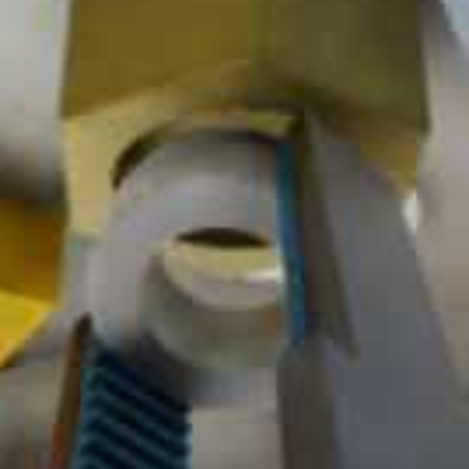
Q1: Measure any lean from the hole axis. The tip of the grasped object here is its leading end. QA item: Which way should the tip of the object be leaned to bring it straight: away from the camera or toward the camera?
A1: The tip should be leaned 31° toward the camera.
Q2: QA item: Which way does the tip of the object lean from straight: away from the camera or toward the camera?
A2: The tip leans 31° away from the camera.
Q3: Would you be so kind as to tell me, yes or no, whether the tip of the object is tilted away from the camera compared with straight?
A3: Yes
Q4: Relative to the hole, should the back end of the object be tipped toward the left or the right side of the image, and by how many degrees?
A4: Toward the right side, 5 degrees
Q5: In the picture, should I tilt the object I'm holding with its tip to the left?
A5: Yes
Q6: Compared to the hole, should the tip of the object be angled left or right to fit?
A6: Left.
